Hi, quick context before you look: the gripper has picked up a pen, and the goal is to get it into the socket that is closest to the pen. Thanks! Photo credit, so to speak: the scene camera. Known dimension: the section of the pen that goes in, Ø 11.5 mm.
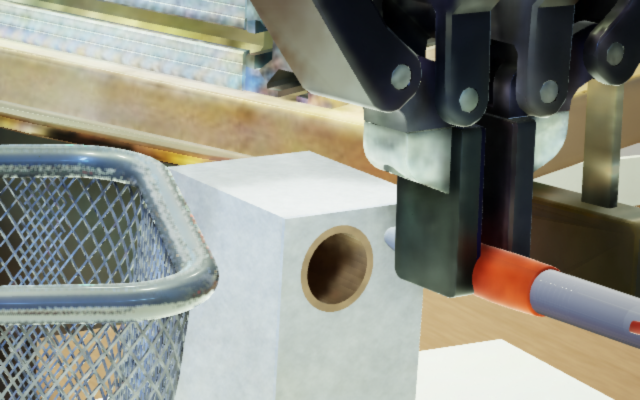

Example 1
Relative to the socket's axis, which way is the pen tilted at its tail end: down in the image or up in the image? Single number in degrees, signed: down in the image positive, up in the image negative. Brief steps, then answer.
Leading end at (390, 235)
50 mm back along its center line: (533, 286)
If it were straight, that would be at (532, 295)
The difference has a component of 8.8 px up in the image
At about 4.72 px/mm, that's 8.8 / 4.72 = 1.9 mm
Its tail end leans asin(1.9 / 50) = 2° that way, so its leading end points down in the image
Answer: -2
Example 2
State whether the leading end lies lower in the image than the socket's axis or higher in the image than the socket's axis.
higher
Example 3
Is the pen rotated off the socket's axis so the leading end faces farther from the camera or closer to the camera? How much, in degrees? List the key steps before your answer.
If it were straight, the pen would be seen about 41° from end-on
It's seen about 40° from end-on
Its tail end leans 41 - 40 = 1° closer to the camera, so its leading end points farther from the camera
Answer: farther, 1°
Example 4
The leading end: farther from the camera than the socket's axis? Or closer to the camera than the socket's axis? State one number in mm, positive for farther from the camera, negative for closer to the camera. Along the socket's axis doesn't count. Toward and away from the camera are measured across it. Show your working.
Leading end at (390, 235), socket at (337, 268)
Gap along the axis ≈ 5.0 mm
Pushed straight in, it lands at (377, 230)
Its miss has a component of 21.2 px farther from the camera
Scale that way ≈ 3.32 px/mm
Offset = 21.2 / 3.32 = 6.4 mm
Answer: 6.4
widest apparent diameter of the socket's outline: 74 px
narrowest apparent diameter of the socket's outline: 56 px
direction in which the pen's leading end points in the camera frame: [-0.58, -0.20, 0.79]
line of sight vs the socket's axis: 40°
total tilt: 2°
